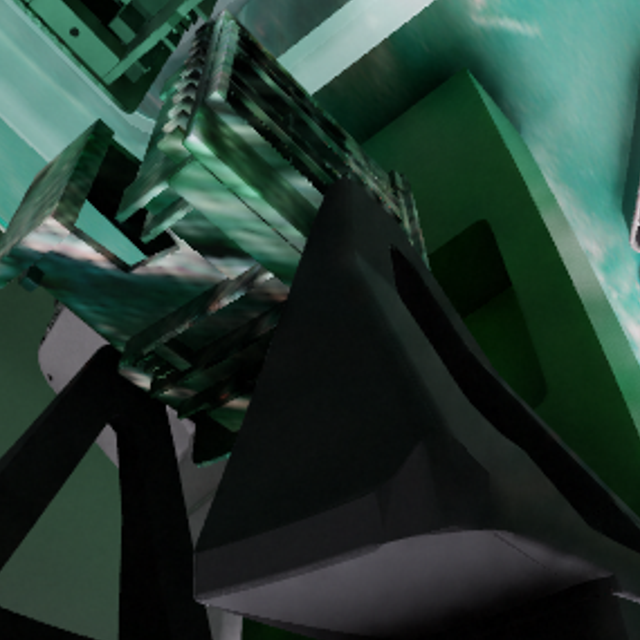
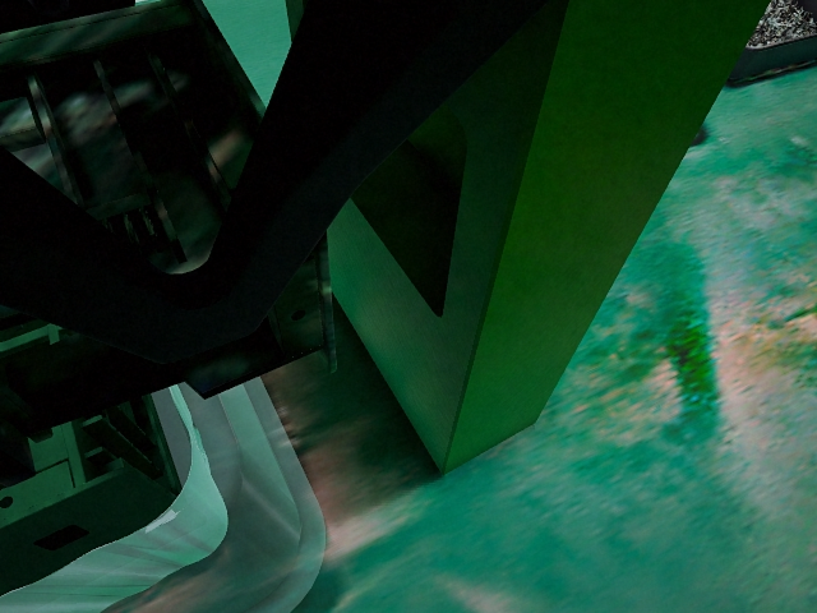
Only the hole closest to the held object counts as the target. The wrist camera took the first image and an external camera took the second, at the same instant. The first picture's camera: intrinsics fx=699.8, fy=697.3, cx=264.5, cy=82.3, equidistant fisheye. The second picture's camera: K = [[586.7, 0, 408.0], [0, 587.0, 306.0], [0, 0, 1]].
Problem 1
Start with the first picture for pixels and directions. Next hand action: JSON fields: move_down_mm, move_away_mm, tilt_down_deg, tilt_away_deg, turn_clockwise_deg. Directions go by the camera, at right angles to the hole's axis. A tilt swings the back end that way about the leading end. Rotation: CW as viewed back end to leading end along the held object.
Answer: {"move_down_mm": -5.1, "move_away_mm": -0.4, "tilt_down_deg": -1, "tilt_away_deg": 2, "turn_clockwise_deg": -1}
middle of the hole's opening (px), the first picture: (396, 365)
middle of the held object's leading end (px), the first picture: (308, 323)
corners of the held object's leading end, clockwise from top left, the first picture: (217, 297), (407, 172), (450, 361), (193, 483)
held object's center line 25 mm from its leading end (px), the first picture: (223, 254)
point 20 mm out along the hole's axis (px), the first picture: (340, 319)
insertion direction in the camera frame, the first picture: [0.68, 0.68, 0.27]
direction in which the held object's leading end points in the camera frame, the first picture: [0.67, 0.68, 0.31]
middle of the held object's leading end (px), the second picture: (266, 191)
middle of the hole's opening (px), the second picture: (372, 143)
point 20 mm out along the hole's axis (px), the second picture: (283, 176)
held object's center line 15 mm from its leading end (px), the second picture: (188, 217)
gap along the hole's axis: 25.0 mm
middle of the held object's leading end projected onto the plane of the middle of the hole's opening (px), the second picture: (383, 149)
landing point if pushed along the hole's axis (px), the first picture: (380, 382)

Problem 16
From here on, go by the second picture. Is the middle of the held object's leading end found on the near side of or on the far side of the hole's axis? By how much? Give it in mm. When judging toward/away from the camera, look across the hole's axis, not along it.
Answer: 4.8 mm to the near side

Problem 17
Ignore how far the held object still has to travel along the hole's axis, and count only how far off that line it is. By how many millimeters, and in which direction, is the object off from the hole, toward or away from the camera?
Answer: 4.8 mm toward the camera
